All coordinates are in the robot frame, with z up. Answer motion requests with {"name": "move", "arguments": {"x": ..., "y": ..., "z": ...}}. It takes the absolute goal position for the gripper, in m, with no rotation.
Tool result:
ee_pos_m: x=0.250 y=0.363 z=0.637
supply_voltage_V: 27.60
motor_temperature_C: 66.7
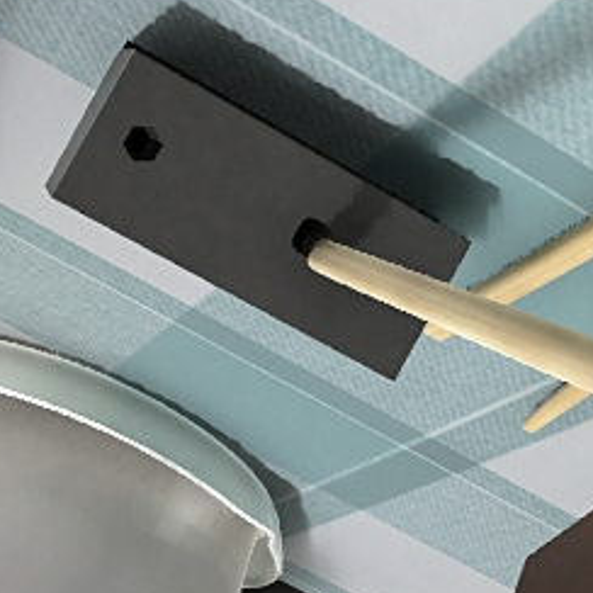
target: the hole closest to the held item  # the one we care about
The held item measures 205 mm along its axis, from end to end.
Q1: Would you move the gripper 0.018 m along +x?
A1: {"name": "move", "arguments": {"x": 0.268, "y": 0.363, "z": 0.637}}
